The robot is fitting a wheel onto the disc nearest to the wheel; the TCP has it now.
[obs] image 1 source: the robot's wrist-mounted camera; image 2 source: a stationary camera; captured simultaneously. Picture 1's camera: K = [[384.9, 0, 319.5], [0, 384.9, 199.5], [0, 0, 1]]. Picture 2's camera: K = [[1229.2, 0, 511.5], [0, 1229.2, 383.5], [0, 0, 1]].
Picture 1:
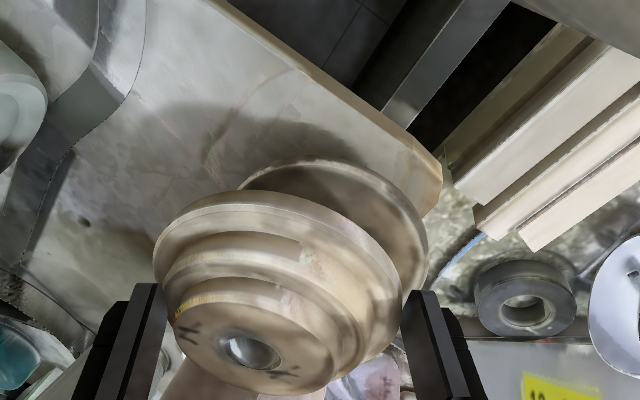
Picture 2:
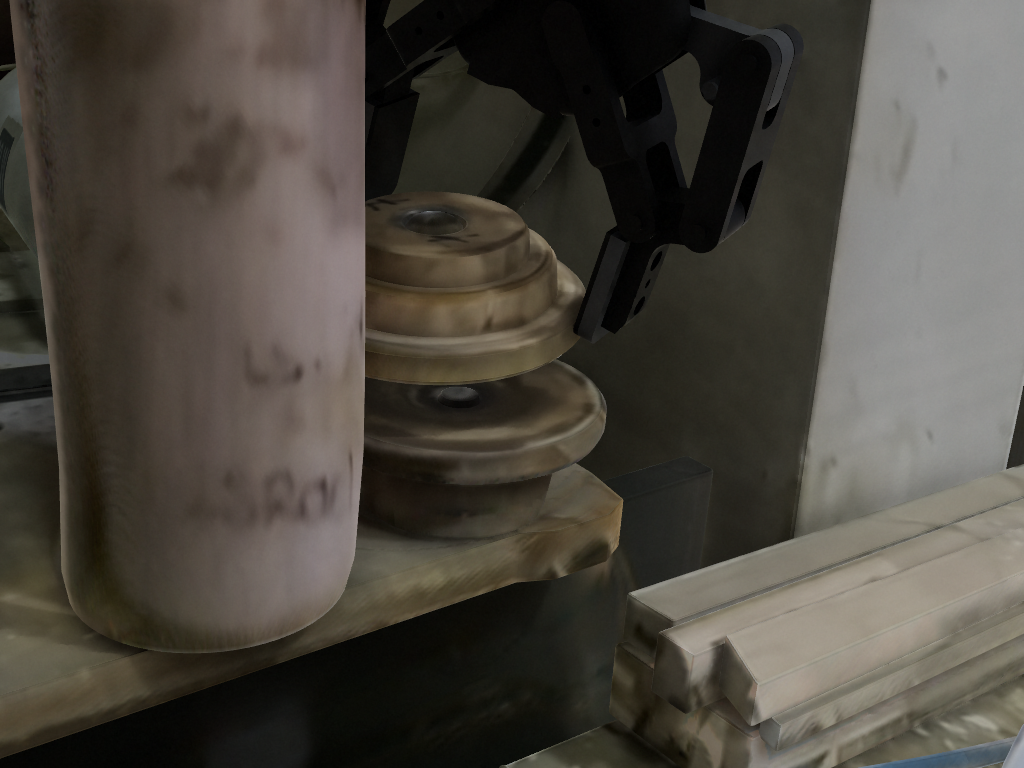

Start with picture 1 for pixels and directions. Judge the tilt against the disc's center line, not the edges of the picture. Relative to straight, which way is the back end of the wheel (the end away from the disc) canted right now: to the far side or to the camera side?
Far side

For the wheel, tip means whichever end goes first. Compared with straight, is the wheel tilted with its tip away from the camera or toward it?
It's tilted with its tip toward the camera.
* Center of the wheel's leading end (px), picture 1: [280, 283]
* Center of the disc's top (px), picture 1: [319, 257]
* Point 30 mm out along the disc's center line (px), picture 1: [302, 307]
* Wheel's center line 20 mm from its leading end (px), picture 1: [265, 326]
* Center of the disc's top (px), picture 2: [459, 390]
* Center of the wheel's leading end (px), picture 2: [434, 316]
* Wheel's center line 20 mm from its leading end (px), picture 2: [435, 258]
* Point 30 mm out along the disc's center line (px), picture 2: [464, 301]
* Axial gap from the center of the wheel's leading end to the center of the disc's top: 22.3 mm
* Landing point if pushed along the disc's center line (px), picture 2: [431, 381]
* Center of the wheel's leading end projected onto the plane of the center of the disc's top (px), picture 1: [295, 249]
